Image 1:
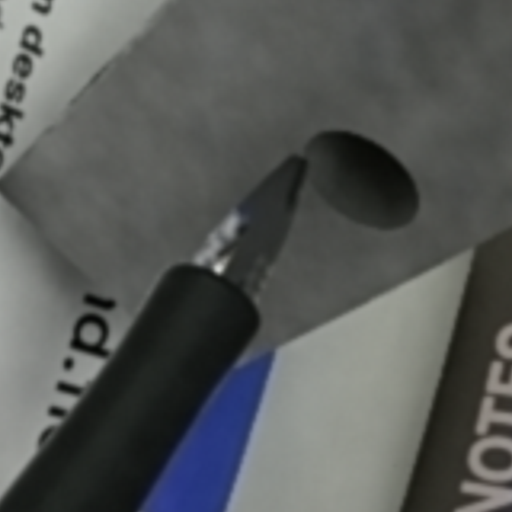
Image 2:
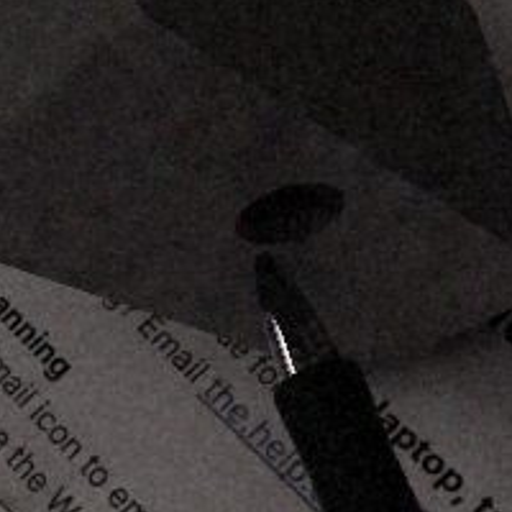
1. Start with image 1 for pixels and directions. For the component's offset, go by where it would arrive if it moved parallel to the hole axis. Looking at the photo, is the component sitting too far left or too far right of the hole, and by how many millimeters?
Too far left, 6.6 mm

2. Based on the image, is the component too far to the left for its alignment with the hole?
Yes

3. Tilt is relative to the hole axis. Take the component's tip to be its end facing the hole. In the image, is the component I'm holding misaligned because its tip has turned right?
No

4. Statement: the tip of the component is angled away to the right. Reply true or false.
false

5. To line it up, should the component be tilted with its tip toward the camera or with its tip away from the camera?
Tilt it 7° with its tip away from the camera.

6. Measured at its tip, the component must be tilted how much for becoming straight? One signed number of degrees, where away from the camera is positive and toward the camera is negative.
+7°

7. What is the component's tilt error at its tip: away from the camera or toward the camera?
The tip is off by 7° toward the camera.
